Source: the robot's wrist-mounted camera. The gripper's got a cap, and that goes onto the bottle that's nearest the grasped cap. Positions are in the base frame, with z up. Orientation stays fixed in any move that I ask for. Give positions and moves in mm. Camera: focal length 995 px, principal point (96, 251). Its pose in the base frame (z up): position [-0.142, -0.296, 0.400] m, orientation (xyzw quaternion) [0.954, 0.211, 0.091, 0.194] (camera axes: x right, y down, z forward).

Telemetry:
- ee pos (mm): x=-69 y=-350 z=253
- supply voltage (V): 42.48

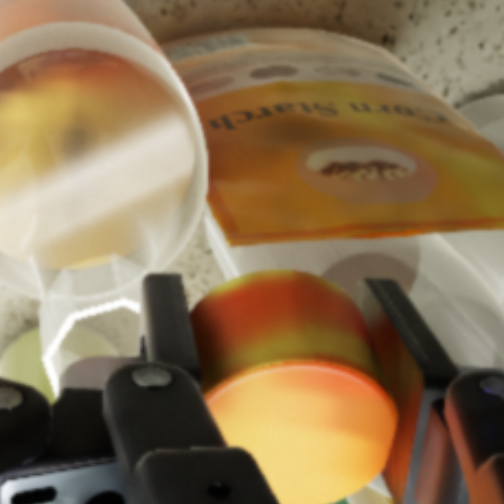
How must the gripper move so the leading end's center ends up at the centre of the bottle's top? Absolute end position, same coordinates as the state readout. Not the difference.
x=-87 y=-369 z=241
